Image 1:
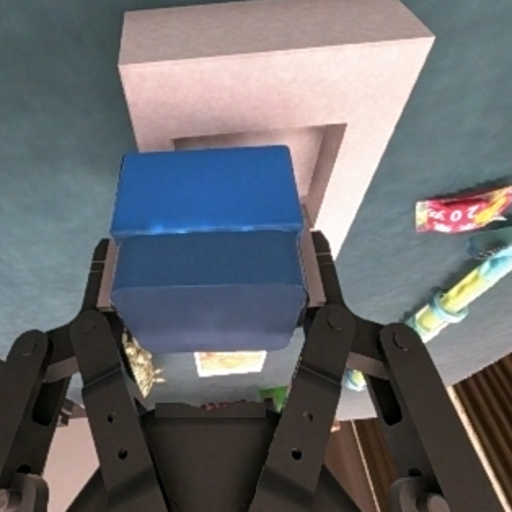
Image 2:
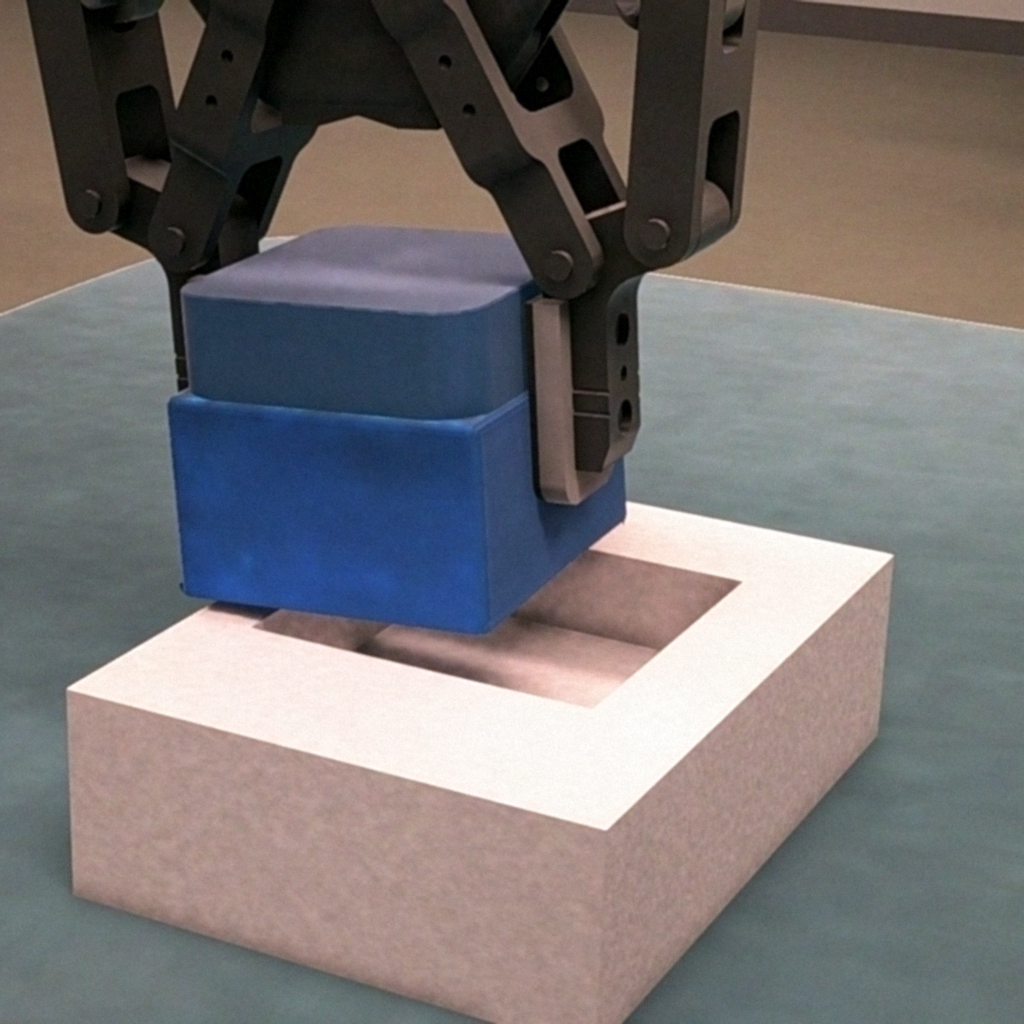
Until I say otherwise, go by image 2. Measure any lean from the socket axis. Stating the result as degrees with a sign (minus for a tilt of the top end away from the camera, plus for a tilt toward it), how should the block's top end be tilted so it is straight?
+2°

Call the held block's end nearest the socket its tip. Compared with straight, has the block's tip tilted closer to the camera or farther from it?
Closer to the camera.

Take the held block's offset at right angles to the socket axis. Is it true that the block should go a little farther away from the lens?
No

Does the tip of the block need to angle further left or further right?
Further left

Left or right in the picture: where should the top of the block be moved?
Right

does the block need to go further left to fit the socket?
no

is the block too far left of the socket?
yes

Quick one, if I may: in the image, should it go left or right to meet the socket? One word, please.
right
